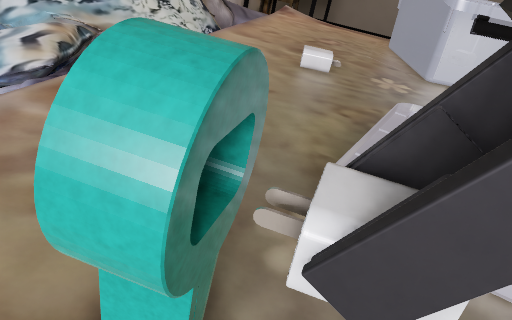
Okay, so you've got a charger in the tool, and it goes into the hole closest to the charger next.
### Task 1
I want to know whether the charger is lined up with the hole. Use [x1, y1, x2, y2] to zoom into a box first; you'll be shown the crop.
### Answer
[110, 50, 380, 320]
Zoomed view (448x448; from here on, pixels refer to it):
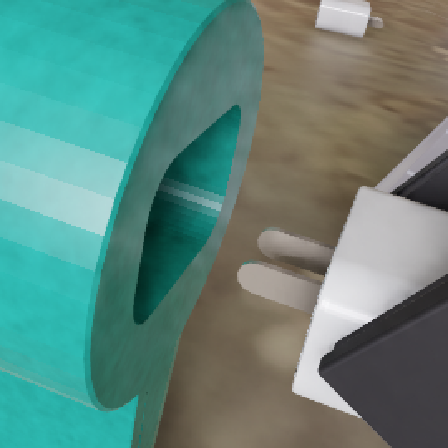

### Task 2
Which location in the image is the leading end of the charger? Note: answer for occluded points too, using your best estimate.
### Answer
[249, 253]

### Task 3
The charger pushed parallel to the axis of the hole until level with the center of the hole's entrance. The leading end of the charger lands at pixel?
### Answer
[187, 232]

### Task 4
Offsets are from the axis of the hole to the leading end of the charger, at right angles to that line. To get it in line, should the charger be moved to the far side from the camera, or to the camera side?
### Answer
To the camera side, 2.4 mm.

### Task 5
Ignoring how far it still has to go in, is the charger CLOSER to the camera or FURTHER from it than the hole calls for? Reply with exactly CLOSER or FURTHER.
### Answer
FURTHER

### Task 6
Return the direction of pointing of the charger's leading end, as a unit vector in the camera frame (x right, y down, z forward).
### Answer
[-0.93, -0.30, 0.19]

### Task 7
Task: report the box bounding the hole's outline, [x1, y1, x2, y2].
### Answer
[133, 106, 240, 324]

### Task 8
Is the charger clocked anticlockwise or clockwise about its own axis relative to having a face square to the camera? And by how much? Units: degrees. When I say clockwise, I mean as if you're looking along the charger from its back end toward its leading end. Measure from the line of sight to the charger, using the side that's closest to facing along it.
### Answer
34 degrees anticlockwise

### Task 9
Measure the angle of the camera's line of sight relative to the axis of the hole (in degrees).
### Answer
76

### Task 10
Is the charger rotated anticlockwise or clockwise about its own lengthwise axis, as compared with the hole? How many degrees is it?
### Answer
2 degrees anticlockwise

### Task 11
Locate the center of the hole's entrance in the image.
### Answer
[193, 206]

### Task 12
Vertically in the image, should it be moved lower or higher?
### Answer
Higher

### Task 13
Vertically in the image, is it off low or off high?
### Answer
Low

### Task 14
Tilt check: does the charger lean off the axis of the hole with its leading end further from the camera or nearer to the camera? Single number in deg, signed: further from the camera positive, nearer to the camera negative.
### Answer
0

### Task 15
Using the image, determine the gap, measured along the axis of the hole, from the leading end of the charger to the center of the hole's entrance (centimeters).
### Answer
1.27

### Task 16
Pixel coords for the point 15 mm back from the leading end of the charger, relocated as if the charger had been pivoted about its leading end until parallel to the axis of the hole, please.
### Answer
[324, 279]
